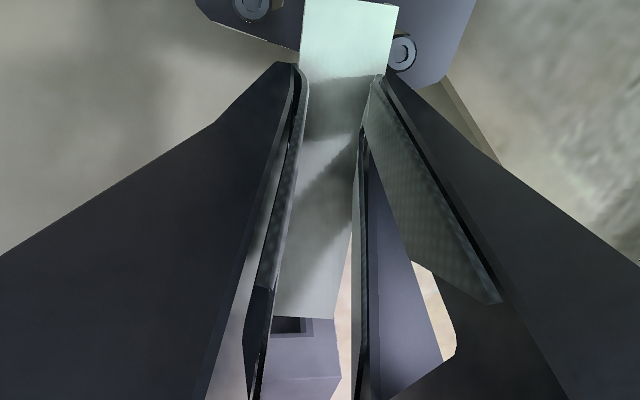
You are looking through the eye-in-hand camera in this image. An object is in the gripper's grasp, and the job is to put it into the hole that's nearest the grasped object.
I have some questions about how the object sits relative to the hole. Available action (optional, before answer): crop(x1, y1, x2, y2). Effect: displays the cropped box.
crop(120, 60, 460, 400)
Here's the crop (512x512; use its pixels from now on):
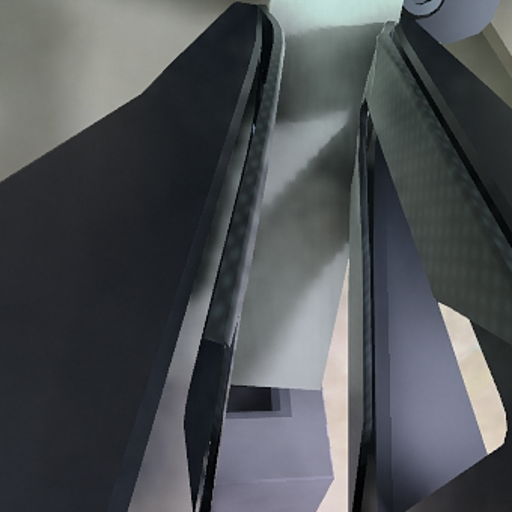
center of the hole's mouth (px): x=234, y=385
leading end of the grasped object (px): x=275, y=368
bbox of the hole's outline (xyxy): [188, 359, 280, 413]
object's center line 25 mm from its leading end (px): x=293, y=253
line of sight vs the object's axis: 46.0°
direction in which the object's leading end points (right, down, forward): [-0.14, 0.86, 0.48]
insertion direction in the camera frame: [-0.15, 0.67, 0.73]
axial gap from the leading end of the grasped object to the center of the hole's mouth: 19.2 mm
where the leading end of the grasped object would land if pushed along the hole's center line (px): x=264, y=413
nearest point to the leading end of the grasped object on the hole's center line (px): x=241, y=337
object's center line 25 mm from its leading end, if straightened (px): x=294, y=288
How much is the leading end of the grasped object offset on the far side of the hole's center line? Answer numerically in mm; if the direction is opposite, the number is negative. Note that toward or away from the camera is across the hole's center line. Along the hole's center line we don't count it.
-5.0
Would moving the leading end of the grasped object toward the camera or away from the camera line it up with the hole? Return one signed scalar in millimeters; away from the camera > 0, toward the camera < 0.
+5.0
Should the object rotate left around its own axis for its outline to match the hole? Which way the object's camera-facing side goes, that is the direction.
no
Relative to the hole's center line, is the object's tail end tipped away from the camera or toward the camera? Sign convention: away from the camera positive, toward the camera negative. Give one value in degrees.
+17.8
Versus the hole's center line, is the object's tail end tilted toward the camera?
no
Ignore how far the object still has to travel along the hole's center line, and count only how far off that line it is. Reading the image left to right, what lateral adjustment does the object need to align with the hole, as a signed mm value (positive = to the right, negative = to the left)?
-7.1 mm
